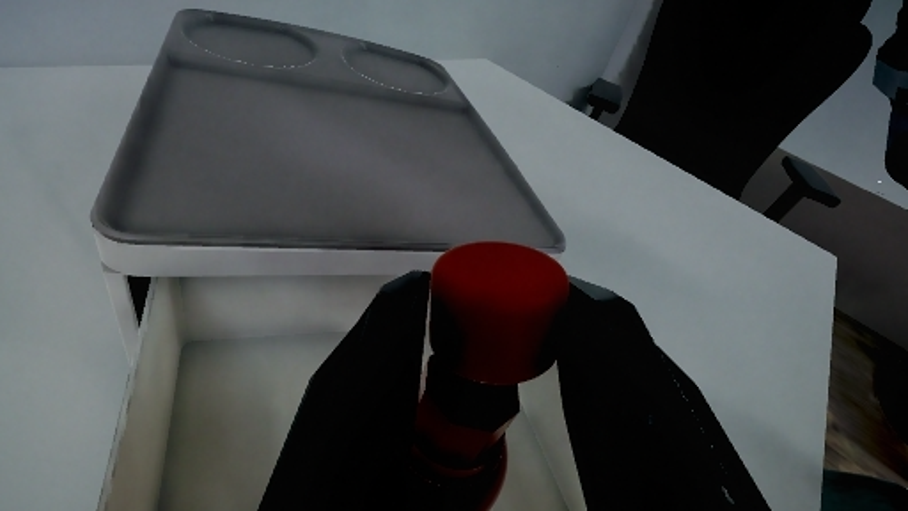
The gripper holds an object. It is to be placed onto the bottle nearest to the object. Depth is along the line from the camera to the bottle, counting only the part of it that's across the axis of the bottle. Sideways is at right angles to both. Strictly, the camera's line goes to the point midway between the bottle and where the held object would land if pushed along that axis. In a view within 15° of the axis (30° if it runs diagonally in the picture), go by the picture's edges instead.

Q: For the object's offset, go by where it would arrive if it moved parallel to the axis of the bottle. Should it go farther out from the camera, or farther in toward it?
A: Farther in toward the camera, 6 mm.

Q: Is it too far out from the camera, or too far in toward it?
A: Too far out from the camera, 6 mm.

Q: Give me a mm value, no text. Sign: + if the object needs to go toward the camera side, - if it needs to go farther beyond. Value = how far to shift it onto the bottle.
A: 6

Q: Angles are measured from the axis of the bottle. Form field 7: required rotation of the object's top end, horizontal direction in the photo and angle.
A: Right, 18.8°

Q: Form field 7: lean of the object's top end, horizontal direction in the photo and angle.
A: Left, 18.8°

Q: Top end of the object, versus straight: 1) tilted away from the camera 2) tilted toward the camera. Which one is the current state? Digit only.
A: 1

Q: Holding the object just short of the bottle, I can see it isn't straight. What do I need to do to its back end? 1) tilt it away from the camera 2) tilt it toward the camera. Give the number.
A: 2

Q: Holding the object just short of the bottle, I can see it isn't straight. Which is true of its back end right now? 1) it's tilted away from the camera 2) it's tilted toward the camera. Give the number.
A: 1
